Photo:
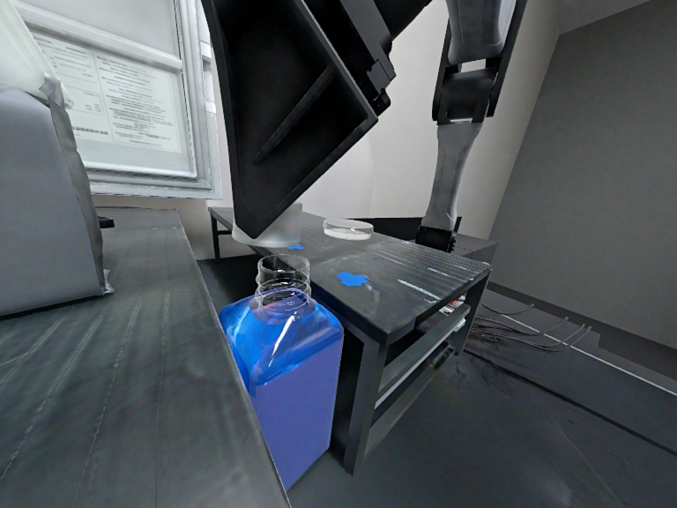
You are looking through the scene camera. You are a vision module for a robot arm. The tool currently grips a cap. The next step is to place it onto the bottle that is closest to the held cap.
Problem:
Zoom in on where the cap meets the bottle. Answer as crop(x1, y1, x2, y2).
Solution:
crop(190, 170, 330, 310)
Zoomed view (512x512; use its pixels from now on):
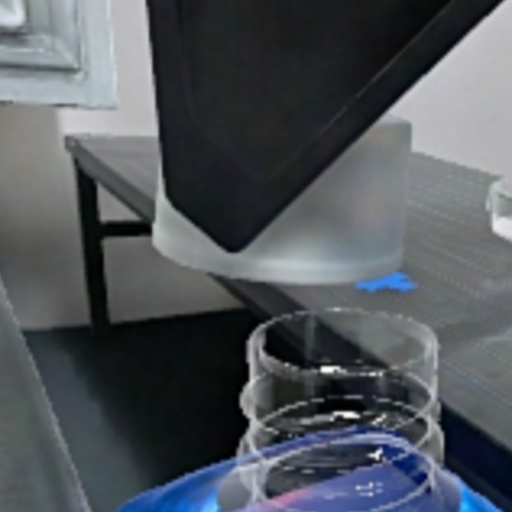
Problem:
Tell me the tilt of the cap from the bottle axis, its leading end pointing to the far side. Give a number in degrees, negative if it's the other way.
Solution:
0
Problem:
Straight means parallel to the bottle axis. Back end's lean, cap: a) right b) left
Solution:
a
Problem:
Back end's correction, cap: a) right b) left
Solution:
b
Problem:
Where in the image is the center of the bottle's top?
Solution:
(345, 337)
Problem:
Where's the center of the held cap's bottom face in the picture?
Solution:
(284, 250)
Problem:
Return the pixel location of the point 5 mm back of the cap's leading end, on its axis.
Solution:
(286, 223)
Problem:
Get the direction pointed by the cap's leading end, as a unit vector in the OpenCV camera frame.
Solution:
[-0.18, 0.94, 0.28]
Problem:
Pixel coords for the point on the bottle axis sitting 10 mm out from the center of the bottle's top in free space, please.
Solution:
(346, 284)
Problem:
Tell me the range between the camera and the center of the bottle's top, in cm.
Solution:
13.7 cm
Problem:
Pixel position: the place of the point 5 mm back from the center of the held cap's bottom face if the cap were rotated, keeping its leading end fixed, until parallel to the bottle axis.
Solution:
(284, 222)
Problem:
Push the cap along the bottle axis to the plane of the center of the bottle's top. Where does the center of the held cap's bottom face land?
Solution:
(285, 332)
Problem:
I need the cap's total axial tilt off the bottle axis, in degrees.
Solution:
5
